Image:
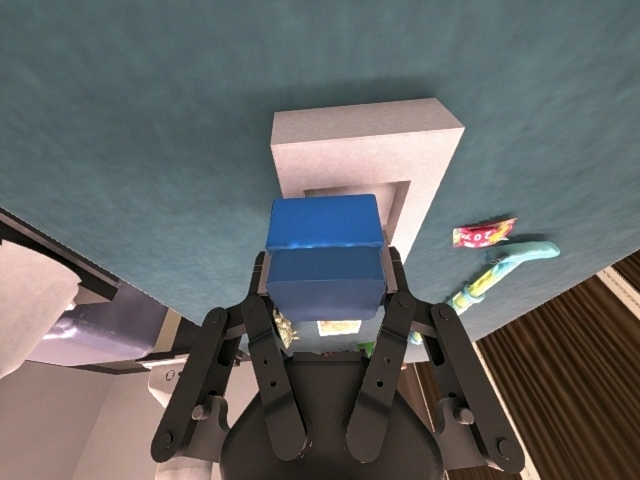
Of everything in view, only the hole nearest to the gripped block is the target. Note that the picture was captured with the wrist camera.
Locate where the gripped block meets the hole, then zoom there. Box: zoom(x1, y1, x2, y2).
zoom(180, 120, 530, 470)
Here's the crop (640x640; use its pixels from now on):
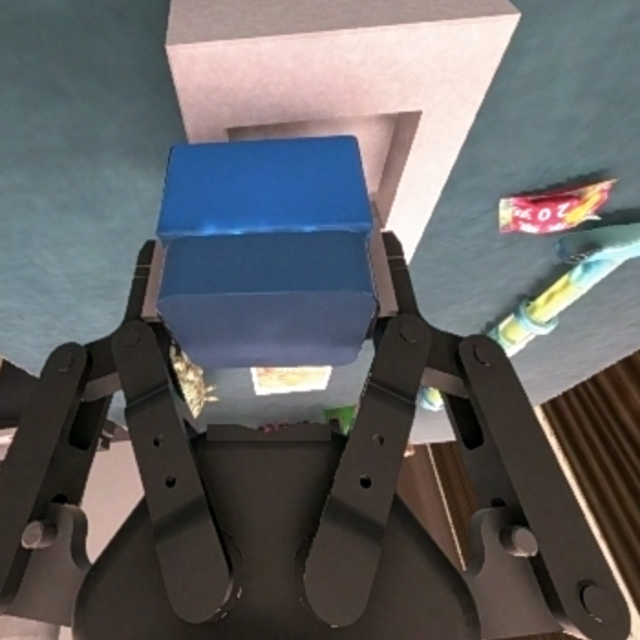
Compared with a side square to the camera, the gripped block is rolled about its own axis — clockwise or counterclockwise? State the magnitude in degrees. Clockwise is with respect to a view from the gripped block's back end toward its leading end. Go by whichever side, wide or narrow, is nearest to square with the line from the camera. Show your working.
Across its leading end, its midline runs from [190, 202] to [347, 195]
Square to the camera, that would run from [189, 200] to [346, 198]
So it's rolled about 3° counterclockwise
Final answer: Counterclockwise, 3°
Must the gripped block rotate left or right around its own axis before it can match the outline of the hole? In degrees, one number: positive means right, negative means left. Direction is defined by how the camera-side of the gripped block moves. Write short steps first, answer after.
Across its leading end, its midline runs from [190, 202] to [347, 195]
Matched to the hole, that would run from [189, 201] to [347, 197]
So it's rolled about 1° left
Final answer: +1
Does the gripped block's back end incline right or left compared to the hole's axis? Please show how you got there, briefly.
Leading end at [267, 199]
50 mm back along its center line: [269, 317]
If it were straight, that would be at [281, 316]
The difference has a component of 12.5 px left
At about 3.08 px/mm, that's 12.5 / 3.08 = 4.1 mm
Its back end leans asin(4.1 / 50) = 5° that way, so its leading end points right
Final answer: Left
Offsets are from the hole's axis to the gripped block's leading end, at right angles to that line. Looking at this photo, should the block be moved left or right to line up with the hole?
It should be moved right.
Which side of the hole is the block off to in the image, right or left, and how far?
Left, 20.4 mm
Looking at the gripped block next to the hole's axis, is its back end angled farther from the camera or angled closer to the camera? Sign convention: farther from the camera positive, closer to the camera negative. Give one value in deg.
0
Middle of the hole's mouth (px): [317, 187]
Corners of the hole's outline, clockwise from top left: [223, 128], [423, 109], [384, 229], [240, 242]
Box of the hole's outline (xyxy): [223, 109, 423, 242]
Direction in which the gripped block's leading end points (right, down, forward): [0.01, -0.80, 0.61]
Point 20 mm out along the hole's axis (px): [325, 226]
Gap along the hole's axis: 4.7 mm
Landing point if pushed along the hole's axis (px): [266, 190]
